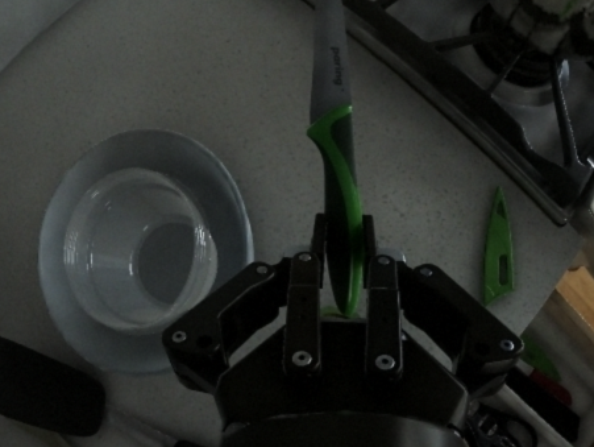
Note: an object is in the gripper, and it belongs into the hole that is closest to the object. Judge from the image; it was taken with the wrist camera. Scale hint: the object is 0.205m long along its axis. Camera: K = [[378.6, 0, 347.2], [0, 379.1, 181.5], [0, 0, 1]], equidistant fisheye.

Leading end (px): (347, 315)
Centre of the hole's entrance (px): (338, 321)
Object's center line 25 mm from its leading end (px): (345, 278)
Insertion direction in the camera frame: [-0.21, 0.96, 0.16]
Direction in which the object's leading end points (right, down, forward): [0.05, 0.97, 0.24]
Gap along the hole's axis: 5.3 mm
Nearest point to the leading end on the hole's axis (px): (340, 313)
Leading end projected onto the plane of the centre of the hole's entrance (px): (345, 322)

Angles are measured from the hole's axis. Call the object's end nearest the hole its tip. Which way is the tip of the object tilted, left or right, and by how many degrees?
Right, 15 degrees

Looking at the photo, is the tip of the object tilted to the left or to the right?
To the right.

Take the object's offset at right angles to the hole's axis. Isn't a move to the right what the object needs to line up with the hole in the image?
No

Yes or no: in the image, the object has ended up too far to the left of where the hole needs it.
No

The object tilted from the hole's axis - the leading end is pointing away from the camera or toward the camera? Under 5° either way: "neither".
Away
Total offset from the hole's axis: 4.2 mm
